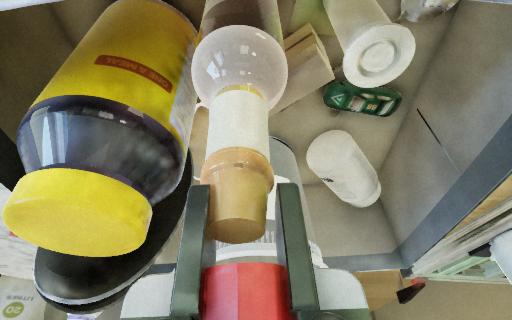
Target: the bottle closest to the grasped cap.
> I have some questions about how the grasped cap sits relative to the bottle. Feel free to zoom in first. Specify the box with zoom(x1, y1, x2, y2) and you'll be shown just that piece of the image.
zoom(140, 140, 320, 320)
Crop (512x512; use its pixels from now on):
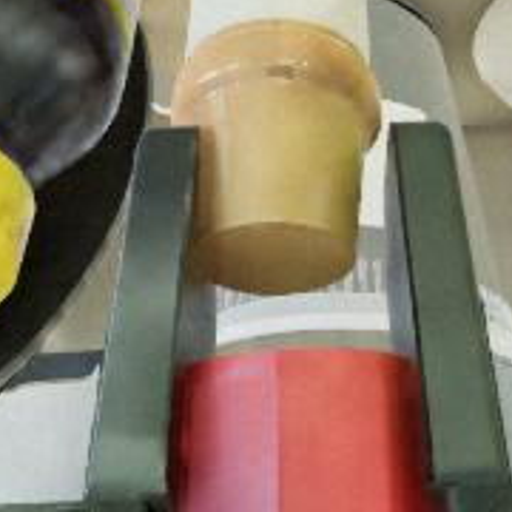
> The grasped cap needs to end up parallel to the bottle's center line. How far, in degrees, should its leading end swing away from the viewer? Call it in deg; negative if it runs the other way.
9
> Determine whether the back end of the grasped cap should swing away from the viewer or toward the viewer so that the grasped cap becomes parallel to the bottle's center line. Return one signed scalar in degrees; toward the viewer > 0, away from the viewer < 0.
9
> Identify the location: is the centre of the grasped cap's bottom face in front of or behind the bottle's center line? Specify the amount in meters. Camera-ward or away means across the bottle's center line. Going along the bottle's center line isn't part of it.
Behind, 0.0003 m
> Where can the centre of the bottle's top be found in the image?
(273, 262)
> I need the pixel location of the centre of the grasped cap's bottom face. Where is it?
(300, 370)
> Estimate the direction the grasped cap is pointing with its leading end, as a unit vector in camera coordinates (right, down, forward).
[-0.03, -0.86, 0.51]
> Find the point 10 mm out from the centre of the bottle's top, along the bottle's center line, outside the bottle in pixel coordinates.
(271, 354)
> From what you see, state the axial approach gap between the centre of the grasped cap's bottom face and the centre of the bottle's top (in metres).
0.0116 m
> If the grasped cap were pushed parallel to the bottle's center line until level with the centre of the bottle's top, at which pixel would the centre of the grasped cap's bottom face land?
(300, 263)
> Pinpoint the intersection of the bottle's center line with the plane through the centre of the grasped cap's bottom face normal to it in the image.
(271, 369)
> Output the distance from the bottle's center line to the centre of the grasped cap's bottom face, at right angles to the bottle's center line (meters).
0.0029 m
